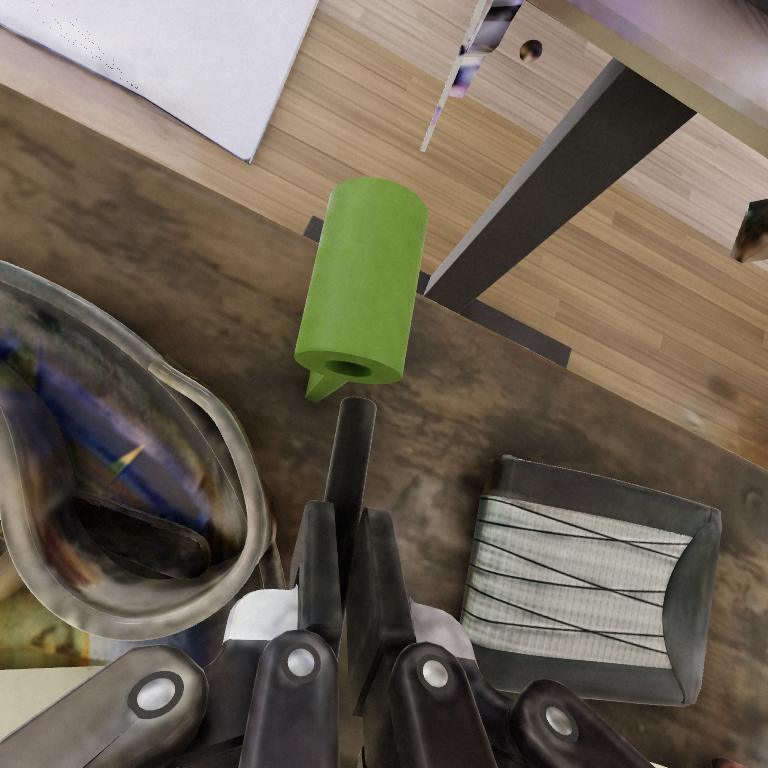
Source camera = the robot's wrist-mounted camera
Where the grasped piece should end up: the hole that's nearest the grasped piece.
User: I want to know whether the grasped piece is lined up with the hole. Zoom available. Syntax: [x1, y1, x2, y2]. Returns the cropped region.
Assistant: [230, 340, 520, 630]
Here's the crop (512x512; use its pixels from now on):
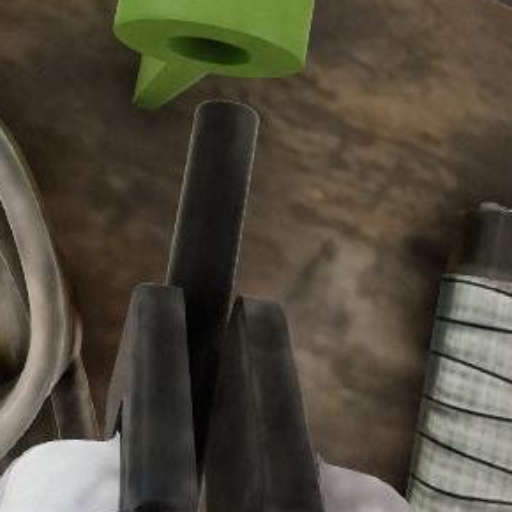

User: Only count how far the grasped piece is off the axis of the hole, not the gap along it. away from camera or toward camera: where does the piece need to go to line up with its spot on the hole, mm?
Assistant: away from camera, 2.9 mm

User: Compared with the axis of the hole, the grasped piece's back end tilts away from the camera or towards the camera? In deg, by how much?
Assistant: Towards, 1.7°

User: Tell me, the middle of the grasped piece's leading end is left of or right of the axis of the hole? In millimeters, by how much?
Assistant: Right, 4.8 mm

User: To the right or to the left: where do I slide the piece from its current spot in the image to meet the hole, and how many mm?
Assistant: To the left, 4.8 mm

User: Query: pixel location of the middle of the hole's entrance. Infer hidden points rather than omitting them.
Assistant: (208, 51)

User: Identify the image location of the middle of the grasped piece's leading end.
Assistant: (228, 105)

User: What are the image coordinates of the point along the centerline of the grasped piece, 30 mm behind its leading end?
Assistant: (196, 302)

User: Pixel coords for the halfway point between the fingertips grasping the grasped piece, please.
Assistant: (198, 342)

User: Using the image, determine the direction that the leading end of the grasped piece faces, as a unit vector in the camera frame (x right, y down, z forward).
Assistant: [0.15, -0.95, 0.26]

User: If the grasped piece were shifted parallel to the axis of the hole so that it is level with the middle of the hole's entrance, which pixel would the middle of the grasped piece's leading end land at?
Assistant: (238, 52)

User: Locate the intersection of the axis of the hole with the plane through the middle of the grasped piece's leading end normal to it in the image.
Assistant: (198, 103)
